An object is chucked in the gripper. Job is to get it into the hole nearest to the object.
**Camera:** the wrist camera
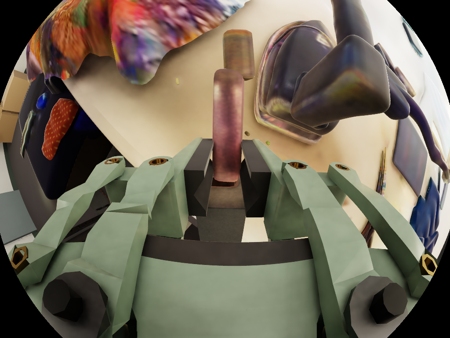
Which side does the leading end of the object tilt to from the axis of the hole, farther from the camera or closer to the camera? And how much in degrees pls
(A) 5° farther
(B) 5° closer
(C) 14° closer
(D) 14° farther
C
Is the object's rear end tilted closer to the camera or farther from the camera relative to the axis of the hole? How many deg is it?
Farther, 14°
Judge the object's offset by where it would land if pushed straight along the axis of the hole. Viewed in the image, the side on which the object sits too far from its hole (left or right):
Right
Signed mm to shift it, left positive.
3.6 mm
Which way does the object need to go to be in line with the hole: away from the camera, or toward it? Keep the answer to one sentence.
It needs to go away from the camera.
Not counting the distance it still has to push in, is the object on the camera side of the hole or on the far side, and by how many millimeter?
On the camera side, 12.6 mm.
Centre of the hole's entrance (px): [222, 181]
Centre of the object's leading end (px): [227, 181]
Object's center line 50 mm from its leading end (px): [228, 103]
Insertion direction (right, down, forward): [-0.02, 0.84, 0.54]
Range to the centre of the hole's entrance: 12.4 cm
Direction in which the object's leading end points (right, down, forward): [-0.01, 0.95, 0.32]
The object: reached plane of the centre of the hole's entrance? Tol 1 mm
No
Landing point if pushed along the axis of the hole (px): [226, 192]
